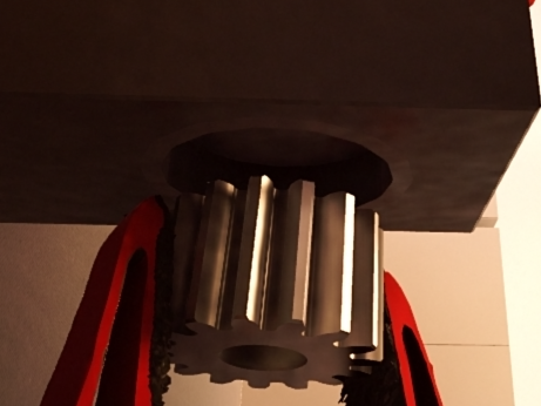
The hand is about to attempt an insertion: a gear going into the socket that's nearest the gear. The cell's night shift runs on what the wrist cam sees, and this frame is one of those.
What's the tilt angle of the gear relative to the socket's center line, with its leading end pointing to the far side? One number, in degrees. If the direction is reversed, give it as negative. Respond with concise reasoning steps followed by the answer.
If it were straight, the gear would be seen about 71° from end-on
It's seen about 65° from end-on
Its rear end leans 71 - 65 = 6° to the near side, so its leading end points to the far side
So: 6
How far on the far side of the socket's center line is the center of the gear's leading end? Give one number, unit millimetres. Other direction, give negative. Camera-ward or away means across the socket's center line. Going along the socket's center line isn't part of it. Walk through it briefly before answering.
Leading end at (275, 226), socket at (277, 177)
Gap along the axis ≈ 10.5 mm
Pushed straight in, it lands at (278, 176)
Its miss has a component of 1.2 px to the near side
Scale that way ≈ 1.87 px/mm
Offset = 1.2 / 1.87 = 0.6 mm
So: -0.6
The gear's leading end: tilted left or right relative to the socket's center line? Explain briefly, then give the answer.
Leading end at (275, 226)
20 mm back along its center line: (266, 328)
If it were straight, that would be at (269, 331)
The difference has a component of 3.6 px left
At about 5.52 px/mm, that's 3.6 / 5.52 = 0.7 mm
Its rear end leans asin(0.7 / 20) = 2° that way, so its leading end points right
So: right
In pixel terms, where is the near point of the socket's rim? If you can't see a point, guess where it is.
(280, 127)
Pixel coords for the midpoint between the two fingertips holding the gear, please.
(280, 252)
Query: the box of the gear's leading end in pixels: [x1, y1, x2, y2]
[166, 174, 383, 268]
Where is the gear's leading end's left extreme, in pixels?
(166, 218)
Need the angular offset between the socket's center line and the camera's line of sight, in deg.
68°
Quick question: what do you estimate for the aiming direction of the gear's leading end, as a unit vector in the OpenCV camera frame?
[0.03, -0.81, 0.59]
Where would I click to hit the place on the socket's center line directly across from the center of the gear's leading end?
(274, 227)
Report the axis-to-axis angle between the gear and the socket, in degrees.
6°
